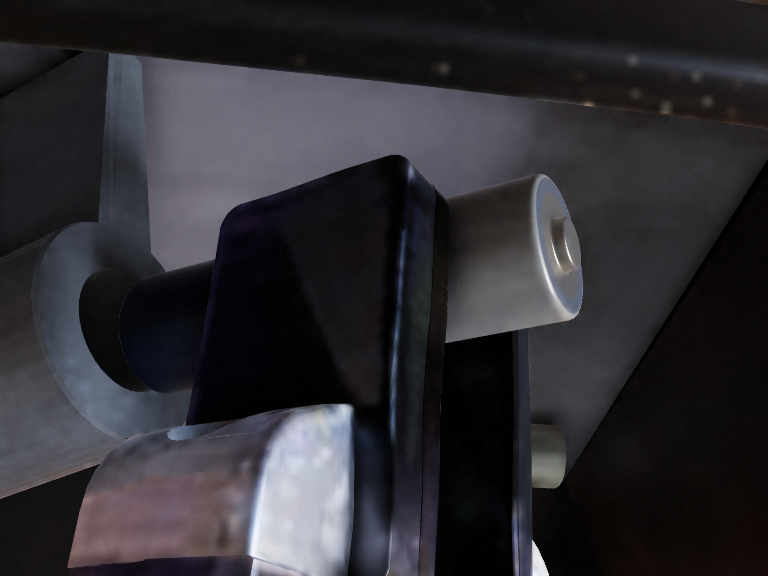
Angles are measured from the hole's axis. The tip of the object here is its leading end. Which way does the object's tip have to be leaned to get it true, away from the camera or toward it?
Toward
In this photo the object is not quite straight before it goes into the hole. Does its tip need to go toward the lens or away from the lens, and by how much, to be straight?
Toward the lens, 6°
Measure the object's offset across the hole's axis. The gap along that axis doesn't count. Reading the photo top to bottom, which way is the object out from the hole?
Toward the bottom
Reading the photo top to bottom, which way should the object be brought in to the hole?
Toward the top
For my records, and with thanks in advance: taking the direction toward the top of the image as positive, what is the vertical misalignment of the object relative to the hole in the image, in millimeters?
-2.1 mm
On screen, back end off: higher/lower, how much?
Lower, 7°
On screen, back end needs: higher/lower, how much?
Higher, 7°
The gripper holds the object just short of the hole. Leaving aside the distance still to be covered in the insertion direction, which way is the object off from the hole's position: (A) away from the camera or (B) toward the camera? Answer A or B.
A
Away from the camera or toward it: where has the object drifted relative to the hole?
Away from it
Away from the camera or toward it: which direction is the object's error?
Away from the camera.
